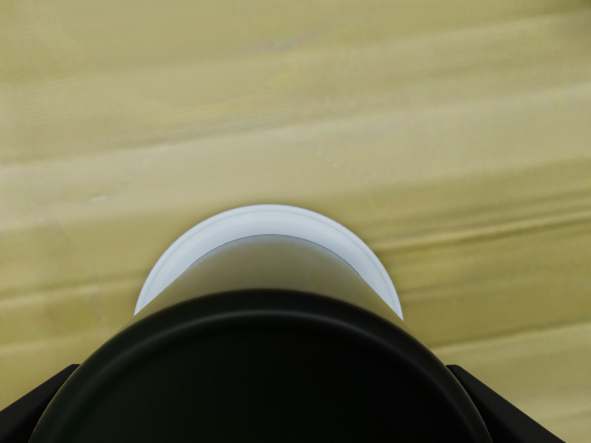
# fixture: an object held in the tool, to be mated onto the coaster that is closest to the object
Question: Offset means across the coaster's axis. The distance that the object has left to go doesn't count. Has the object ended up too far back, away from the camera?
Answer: Yes
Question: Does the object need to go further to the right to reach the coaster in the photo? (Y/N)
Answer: N
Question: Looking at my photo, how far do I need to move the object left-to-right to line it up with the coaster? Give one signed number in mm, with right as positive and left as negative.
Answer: -1 mm
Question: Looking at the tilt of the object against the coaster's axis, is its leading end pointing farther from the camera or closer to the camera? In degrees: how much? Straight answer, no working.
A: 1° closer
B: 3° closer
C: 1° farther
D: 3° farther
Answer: B
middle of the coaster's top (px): [269, 341]
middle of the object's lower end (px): [271, 349]
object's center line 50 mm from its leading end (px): [268, 415]
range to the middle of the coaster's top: 17.8 cm
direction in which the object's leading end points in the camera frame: [-0.04, -0.06, 1.00]
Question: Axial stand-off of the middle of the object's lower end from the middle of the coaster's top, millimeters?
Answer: Can't tell exactly from nearly end-on: probably 0 to 7 mm. A side view would help.
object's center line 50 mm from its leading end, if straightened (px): [268, 405]
